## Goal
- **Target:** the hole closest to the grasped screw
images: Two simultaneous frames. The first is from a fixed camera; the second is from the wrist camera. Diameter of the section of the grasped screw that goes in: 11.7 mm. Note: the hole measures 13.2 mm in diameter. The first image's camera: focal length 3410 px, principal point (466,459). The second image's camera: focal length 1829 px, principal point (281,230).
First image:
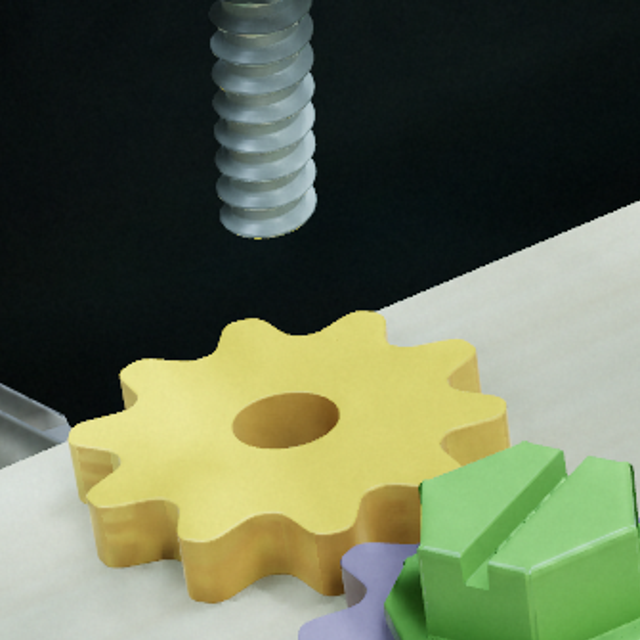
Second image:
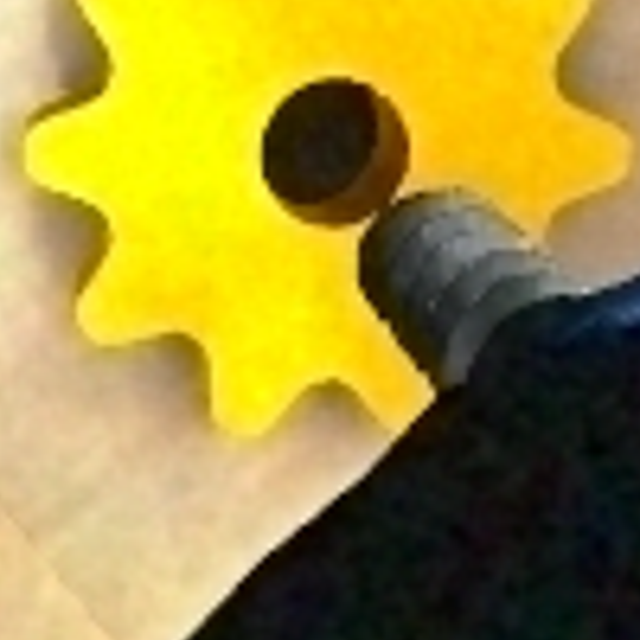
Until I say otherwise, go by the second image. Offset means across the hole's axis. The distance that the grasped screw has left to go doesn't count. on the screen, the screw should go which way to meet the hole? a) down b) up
b
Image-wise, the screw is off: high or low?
Low
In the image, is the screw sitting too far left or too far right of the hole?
Right
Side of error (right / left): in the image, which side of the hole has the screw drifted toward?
Right
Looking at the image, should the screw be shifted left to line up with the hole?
Yes
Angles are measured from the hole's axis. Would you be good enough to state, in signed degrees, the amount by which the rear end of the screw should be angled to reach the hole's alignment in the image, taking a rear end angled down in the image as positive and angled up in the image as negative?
-9°
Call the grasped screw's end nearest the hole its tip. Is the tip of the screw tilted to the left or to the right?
The tip is tilted to the left.
